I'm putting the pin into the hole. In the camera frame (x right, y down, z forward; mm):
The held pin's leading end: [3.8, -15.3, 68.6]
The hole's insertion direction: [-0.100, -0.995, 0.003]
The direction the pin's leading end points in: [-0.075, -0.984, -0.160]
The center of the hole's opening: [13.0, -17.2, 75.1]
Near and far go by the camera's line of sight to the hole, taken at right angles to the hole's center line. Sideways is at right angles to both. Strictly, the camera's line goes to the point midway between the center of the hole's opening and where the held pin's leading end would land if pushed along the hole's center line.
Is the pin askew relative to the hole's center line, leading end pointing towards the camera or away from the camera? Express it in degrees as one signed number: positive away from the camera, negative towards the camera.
-9
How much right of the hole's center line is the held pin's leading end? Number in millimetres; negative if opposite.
-8.4
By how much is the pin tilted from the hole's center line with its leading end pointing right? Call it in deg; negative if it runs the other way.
3
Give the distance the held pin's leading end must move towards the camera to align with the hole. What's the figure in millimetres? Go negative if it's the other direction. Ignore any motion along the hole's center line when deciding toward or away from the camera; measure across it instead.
-7.7
